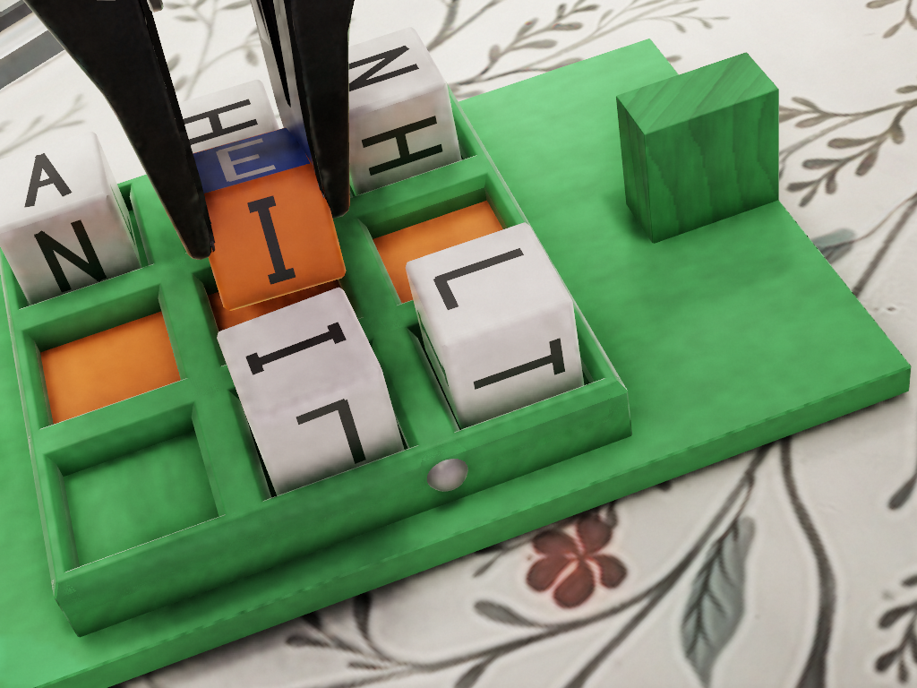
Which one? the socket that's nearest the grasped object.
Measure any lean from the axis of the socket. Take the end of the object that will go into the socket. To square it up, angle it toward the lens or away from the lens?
Away from the lens
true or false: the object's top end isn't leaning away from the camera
false
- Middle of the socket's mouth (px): (275, 293)
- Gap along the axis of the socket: 4.3 mm
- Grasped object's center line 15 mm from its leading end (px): (254, 188)
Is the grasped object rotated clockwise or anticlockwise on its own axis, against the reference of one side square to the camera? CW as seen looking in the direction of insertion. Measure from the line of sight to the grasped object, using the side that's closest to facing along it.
Anticlockwise
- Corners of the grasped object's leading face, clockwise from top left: (210, 264), (325, 230), (348, 278), (225, 315)
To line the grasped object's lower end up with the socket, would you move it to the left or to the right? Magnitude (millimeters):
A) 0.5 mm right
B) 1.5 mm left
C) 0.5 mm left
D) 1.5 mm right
B
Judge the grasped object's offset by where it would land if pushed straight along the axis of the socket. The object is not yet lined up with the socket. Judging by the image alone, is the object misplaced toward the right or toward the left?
Toward the right
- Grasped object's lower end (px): (277, 271)
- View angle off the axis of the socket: 48°
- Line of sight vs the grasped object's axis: 65°
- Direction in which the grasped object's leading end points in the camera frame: [0.19, 0.85, 0.50]
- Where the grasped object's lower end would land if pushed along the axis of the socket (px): (283, 289)
